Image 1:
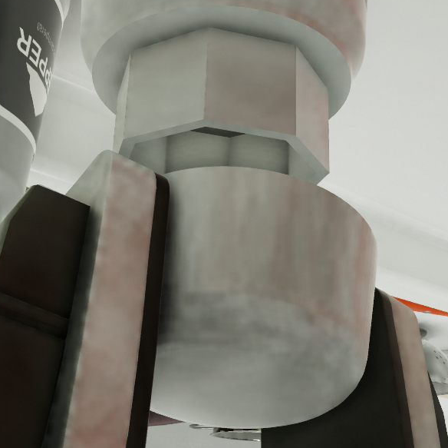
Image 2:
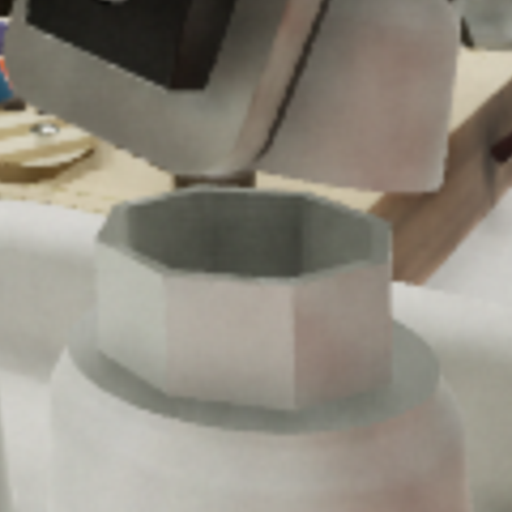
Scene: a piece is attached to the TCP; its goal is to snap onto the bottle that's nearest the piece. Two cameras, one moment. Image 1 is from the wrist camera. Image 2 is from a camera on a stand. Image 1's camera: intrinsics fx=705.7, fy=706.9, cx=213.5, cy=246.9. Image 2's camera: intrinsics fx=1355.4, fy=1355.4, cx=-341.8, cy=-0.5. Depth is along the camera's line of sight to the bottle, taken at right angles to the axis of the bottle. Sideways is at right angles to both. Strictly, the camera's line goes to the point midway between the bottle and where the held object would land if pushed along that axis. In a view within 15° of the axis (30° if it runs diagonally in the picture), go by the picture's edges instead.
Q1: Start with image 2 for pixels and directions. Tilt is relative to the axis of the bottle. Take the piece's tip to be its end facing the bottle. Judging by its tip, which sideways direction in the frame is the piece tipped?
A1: Left
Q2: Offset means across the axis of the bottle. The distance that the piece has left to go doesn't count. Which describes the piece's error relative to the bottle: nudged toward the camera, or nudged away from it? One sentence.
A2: It's nudged toward the camera.
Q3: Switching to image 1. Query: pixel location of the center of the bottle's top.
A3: (217, 174)
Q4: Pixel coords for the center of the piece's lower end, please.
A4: (235, 258)
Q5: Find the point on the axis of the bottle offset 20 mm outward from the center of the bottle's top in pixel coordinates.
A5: (211, 338)
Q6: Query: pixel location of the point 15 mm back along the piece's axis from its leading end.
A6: (225, 379)
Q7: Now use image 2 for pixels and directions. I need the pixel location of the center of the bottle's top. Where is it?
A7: (241, 230)
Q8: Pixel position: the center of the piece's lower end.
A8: (242, 129)
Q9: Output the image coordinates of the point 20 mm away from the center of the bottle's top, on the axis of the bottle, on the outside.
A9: (235, 21)
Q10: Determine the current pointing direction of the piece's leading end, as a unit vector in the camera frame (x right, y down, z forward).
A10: [-0.17, 0.97, 0.18]
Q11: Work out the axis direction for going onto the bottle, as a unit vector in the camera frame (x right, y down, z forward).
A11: [0.10, 0.98, 0.18]
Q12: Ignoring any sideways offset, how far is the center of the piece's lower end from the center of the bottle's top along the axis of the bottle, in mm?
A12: 11 mm
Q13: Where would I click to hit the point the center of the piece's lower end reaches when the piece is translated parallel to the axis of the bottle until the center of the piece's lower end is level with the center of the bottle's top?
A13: (245, 240)
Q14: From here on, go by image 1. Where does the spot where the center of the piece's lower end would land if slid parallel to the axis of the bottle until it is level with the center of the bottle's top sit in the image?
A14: (237, 175)
